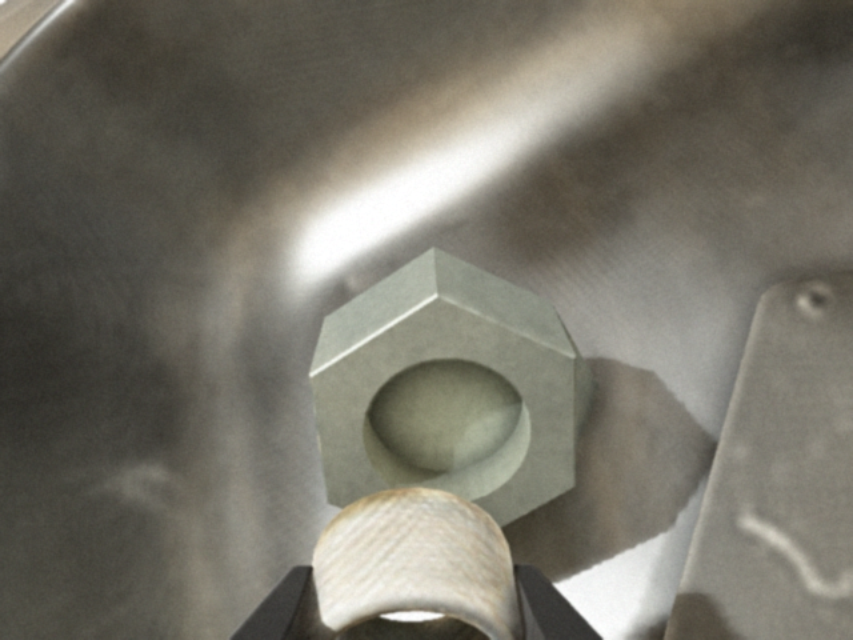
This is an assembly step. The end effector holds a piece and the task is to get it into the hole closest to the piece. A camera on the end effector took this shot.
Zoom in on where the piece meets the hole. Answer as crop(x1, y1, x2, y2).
crop(210, 240, 610, 640)
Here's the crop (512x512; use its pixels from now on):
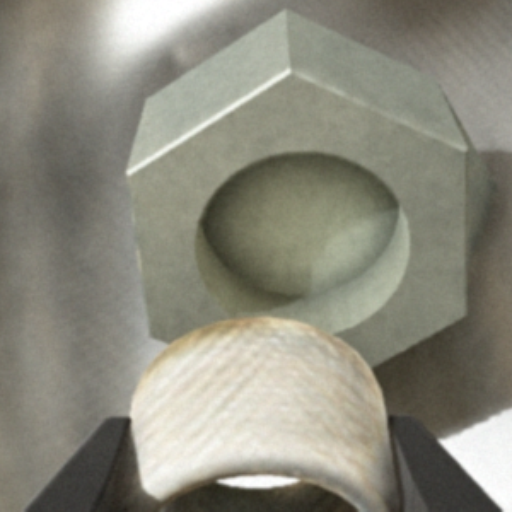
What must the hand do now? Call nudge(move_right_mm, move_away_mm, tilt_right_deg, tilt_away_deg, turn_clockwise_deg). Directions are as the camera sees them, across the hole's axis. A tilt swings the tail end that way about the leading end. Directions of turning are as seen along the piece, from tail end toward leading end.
nudge(6.6, -0.7, 0, -5, 0)
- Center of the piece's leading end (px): (258, 413)
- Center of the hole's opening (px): (302, 248)
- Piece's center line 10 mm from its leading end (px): (258, 481)
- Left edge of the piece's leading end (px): (131, 418)
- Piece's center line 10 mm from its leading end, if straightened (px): (257, 475)
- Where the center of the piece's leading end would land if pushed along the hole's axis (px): (258, 253)
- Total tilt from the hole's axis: 5 deg
